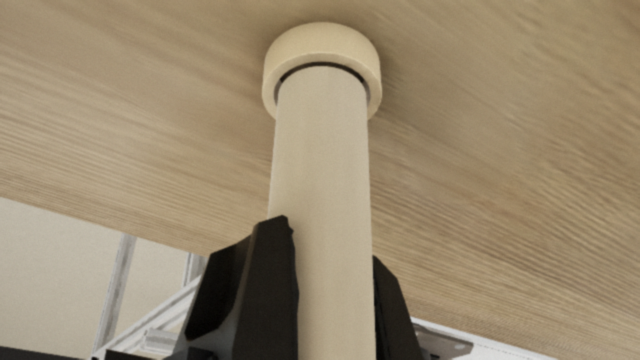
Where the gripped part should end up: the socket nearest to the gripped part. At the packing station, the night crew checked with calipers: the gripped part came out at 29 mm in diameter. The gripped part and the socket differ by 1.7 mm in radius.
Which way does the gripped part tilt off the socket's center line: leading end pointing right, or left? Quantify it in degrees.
0.8° right
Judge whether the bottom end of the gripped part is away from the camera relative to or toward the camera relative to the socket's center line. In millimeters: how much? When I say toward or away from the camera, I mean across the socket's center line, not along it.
3.7 mm toward
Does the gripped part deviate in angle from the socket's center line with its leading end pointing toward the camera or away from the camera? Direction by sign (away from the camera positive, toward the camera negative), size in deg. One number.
-0.2
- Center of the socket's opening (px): (321, 98)
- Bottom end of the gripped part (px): (322, 98)
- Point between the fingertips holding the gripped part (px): (306, 252)
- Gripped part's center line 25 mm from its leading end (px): (320, 158)
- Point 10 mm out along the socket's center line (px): (321, 120)
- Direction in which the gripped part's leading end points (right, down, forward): [0.02, -0.83, 0.56]
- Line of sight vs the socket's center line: 46.8°
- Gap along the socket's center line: 3.3 mm
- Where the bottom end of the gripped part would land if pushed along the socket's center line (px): (322, 90)
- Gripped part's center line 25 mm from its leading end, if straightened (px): (321, 158)
